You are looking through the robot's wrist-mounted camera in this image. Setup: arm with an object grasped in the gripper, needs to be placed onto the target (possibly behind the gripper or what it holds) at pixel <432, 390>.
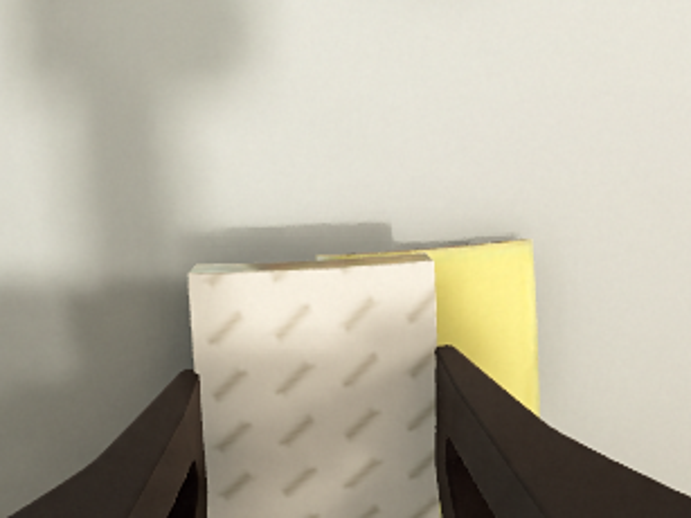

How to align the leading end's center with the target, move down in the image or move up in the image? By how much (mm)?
Up, 0.3 mm
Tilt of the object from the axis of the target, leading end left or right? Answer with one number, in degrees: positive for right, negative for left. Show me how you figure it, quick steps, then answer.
Leading end at [318, 407]
10 mm back along its center line: [319, 431]
If it were straight, that would be at [318, 423]
The difference has a component of 0.4 px right
At about 6.89 px/mm, that's 0.4 / 6.89 = 0.1 mm
Its rear end leans asin(0.1 / 10) = 1° that way, so its leading end points left
Answer: -1
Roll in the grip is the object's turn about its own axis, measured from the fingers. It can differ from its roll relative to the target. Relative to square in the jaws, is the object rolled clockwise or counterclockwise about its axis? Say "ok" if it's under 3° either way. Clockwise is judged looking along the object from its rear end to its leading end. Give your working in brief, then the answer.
Across its leading end, its midline runs from [205, 409] to [431, 398]
Square in the fingers, that would run from [205, 408] to [431, 399]
So it's rolled about 1° counterclockwise
Answer: ok
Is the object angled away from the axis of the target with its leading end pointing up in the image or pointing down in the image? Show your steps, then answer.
Leading end at [318, 407]
10 mm back along its center line: [319, 431]
If it were straight, that would be at [318, 423]
The difference has a component of 7.5 px down in the image
At about 6.19 px/mm, that's 7.5 / 6.19 = 1.2 mm
Its rear end leans asin(1.2 / 10) = 7° that way, so its leading end points up in the image
Answer: Up
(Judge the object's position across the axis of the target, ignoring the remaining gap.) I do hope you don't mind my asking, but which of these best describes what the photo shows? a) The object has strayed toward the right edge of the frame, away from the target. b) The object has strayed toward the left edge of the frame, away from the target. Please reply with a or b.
b
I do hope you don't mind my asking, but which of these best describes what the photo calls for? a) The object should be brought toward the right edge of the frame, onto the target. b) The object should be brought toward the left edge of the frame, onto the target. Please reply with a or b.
a
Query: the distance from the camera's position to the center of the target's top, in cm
13.1 cm
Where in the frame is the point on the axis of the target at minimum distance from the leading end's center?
[440, 401]
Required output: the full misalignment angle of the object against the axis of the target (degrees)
7°
